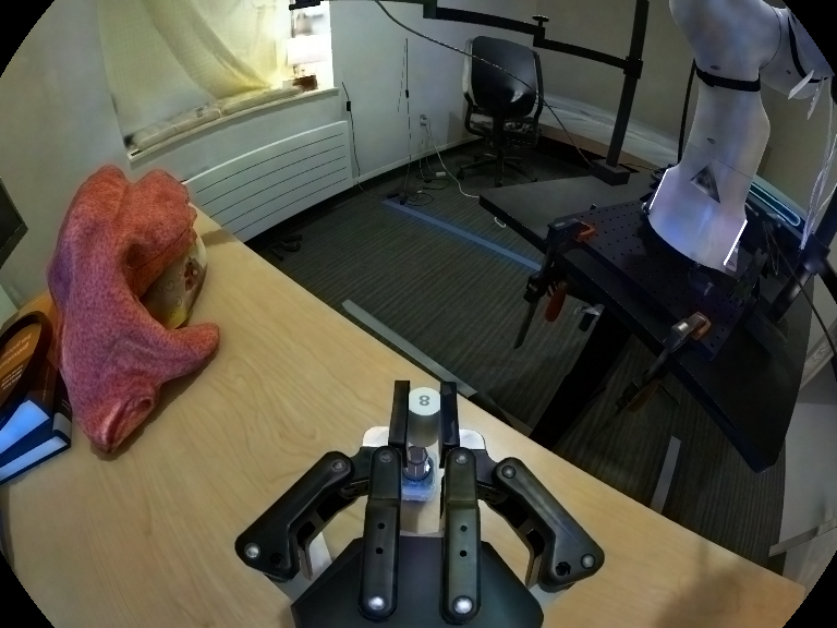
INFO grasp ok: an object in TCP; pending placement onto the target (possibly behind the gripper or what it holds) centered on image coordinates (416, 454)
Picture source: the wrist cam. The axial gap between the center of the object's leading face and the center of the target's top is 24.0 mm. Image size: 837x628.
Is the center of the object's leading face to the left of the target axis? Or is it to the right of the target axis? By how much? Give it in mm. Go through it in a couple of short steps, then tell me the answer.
Lower end at (422, 433), target at (416, 454)
Gap along the axis ≈ 24.0 mm
Pushed straight on, it lands at (421, 449)
Its miss has a component of 4.7 px right
Scale that way ≈ 1.73 px/mm
Offset = 4.7 / 1.73 = 2.7 mm
So: 2.7 mm right
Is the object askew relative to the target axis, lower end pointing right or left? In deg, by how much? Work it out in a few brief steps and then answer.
Lower end at (422, 433)
20 mm back along its center line: (423, 410)
If it were straight, that would be at (423, 416)
The difference has a component of 0.4 px right
At about 2.13 px/mm, that's 0.4 / 2.13 = 0.2 mm
Its back end leans asin(0.2 / 20) = 1° that way, so its lower end points left
So: 1° left
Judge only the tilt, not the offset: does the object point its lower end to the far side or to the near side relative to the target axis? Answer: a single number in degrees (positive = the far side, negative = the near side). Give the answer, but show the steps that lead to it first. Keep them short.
If it were straight, the object would be seen about 24° from end-on
It's seen about 33° from end-on
Its back end leans 33 - 24 = 9° to the far side, so its lower end points to the near side
So: -9
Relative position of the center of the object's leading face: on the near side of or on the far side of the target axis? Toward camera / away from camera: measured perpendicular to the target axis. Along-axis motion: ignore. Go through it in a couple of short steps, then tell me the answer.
Lower end at (422, 433), target at (416, 454)
Gap along the axis ≈ 24.0 mm
Pushed straight on, it lands at (421, 449)
Its miss has a component of 5.5 px to the far side
Scale that way ≈ 1.58 px/mm
Offset = 5.5 / 1.58 = 3.5 mm
So: Far side
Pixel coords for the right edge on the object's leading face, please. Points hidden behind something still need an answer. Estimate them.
(439, 433)
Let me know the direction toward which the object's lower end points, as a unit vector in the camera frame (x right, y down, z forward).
[-0.03, 0.81, 0.59]
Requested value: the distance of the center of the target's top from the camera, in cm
19.6 cm
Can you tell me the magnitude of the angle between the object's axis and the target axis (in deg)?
10
